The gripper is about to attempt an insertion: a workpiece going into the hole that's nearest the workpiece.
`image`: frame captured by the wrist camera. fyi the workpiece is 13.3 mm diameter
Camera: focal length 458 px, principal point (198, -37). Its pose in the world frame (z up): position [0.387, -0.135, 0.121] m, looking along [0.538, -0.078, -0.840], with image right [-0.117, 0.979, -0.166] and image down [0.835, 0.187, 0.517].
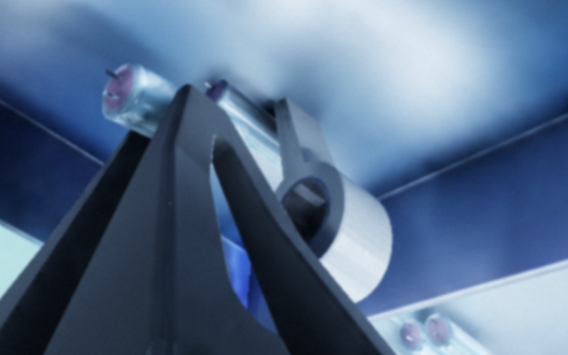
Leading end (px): (232, 146)
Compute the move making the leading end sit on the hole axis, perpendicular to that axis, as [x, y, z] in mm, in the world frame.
[-2.3, 1.5, 7.2]
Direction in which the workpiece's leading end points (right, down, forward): [0.66, 0.53, 0.53]
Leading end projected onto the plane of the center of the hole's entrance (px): (293, 190)
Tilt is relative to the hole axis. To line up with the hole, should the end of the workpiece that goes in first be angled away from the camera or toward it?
toward
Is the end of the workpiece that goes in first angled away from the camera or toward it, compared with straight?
away
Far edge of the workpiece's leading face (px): (216, 137)
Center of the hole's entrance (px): (301, 212)
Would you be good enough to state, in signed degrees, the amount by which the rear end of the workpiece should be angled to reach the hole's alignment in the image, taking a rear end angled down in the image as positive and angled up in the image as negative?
-6°
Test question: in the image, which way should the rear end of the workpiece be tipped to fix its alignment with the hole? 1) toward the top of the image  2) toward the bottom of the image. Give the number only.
1
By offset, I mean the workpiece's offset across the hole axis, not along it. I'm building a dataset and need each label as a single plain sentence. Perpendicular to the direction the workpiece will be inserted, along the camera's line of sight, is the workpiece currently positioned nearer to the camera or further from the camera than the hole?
It is positioned further from the camera.
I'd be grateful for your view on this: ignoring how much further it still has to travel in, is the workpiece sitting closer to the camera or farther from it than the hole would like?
farther
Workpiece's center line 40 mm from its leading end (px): (120, 89)
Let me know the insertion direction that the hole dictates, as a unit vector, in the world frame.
[0.55, 0.84, 0.00]
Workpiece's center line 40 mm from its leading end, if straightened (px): (114, 63)
